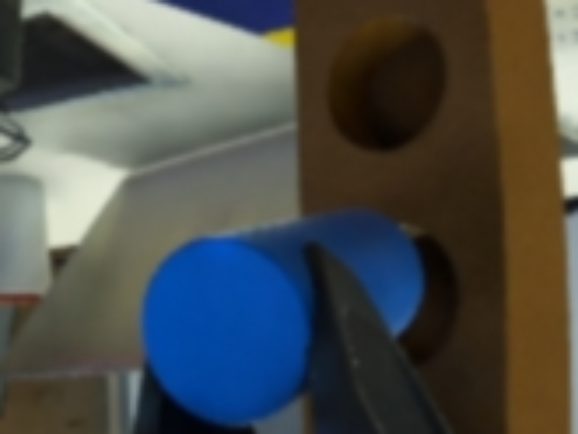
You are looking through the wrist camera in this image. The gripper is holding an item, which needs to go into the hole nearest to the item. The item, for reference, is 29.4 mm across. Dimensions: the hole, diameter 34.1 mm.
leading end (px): [356, 277]
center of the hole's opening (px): [393, 298]
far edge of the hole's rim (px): [333, 291]
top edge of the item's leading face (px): [359, 207]
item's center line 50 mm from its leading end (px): [249, 321]
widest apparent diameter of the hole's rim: 148 px
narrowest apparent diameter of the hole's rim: 124 px
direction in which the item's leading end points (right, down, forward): [0.49, -0.19, 0.85]
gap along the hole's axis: 20 mm
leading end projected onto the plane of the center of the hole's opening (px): [407, 284]
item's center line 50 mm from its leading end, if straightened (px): [186, 256]
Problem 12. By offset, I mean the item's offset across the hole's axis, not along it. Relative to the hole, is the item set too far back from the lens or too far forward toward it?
Too far forward toward the lens, 3 mm.
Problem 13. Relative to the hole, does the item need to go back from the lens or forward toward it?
Back from the lens, 3 mm.
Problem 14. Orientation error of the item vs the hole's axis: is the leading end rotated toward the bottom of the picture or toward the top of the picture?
up
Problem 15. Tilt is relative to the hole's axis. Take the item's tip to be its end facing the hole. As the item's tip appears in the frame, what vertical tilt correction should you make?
Tip tilted down
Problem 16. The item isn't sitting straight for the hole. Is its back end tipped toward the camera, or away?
Toward
